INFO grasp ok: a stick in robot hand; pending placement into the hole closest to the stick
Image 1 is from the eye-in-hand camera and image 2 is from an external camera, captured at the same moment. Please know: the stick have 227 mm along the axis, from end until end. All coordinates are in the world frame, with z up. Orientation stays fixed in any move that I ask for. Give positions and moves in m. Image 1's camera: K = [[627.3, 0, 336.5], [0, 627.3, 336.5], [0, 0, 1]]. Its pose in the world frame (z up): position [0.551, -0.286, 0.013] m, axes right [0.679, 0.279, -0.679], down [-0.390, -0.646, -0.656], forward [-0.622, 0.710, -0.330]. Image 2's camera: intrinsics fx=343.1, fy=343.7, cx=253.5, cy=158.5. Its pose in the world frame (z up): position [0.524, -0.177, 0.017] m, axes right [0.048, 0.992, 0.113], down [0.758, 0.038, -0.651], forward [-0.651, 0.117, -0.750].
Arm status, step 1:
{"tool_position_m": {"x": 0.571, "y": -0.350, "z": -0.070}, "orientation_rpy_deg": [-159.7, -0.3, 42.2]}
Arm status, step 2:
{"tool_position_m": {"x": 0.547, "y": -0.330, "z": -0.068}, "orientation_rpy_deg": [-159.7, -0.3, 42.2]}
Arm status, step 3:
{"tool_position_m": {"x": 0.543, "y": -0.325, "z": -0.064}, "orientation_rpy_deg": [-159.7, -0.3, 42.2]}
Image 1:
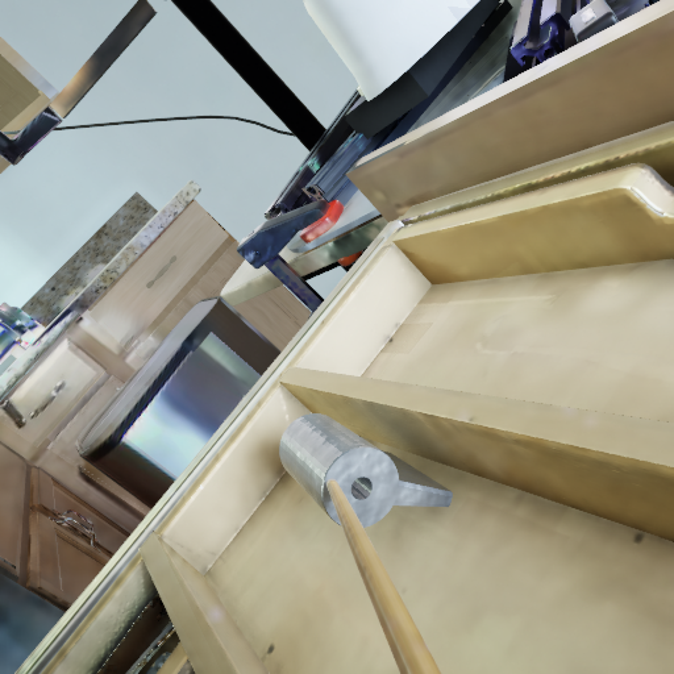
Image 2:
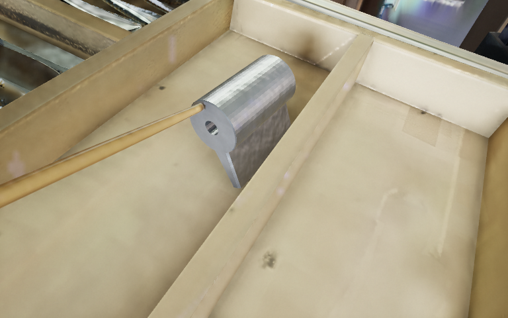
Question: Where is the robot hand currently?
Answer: {"x": 0.543, "y": -0.325, "z": -0.064}
